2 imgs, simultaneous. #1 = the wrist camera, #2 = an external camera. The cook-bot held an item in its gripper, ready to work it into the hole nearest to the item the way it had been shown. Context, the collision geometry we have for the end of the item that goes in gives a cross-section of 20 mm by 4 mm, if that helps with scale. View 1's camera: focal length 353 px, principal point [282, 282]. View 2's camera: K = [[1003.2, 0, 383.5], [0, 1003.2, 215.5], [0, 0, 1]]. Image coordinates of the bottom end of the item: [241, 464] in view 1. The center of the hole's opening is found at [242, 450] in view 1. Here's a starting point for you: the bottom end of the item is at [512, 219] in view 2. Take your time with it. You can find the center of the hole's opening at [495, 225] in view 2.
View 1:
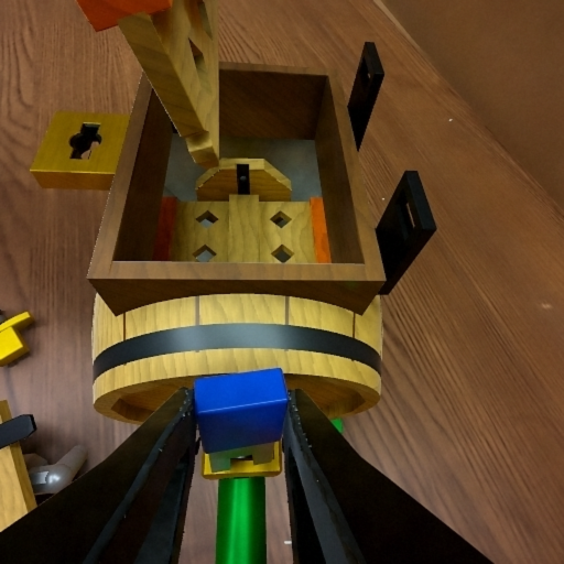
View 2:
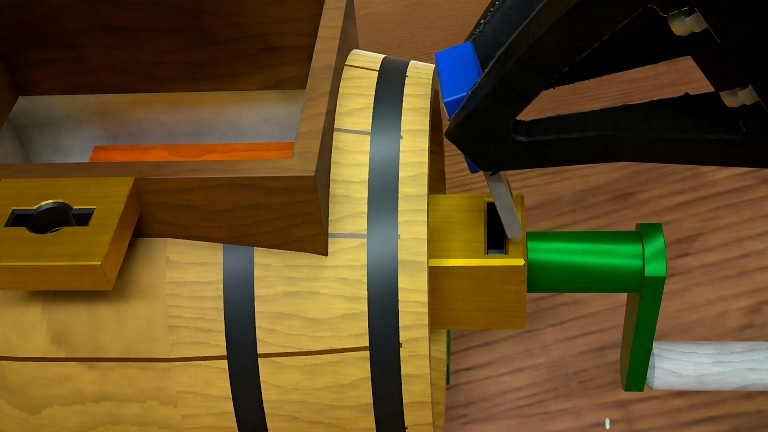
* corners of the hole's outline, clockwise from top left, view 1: [212, 443], [272, 440], [272, 457], [211, 460]
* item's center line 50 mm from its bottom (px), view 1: [241, 390]
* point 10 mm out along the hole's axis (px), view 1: [242, 447]
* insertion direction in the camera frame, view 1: [-0.09, 0.50, 0.86]
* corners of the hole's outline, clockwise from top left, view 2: [485, 199], [505, 198], [506, 253], [486, 253]
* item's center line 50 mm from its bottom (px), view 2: [457, 71]
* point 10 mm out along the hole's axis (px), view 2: [495, 197]
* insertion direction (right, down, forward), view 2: [0.08, 0.73, 0.68]
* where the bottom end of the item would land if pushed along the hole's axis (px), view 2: [512, 225]
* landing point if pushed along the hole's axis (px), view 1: [241, 464]

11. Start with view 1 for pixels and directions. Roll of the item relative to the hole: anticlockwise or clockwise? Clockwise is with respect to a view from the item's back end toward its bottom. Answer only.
anticlockwise

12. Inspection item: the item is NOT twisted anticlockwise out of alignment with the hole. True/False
False

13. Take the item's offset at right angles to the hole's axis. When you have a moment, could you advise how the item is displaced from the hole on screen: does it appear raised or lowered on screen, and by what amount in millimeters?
Lowered, 4.5 mm

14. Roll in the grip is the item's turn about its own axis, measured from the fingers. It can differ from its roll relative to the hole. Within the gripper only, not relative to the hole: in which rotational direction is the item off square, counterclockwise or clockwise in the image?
Counterclockwise

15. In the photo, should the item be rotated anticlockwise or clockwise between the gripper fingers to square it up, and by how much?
It should be rotated 10° clockwise between the fingers.

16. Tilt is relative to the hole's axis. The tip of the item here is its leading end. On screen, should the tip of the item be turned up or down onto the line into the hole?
up
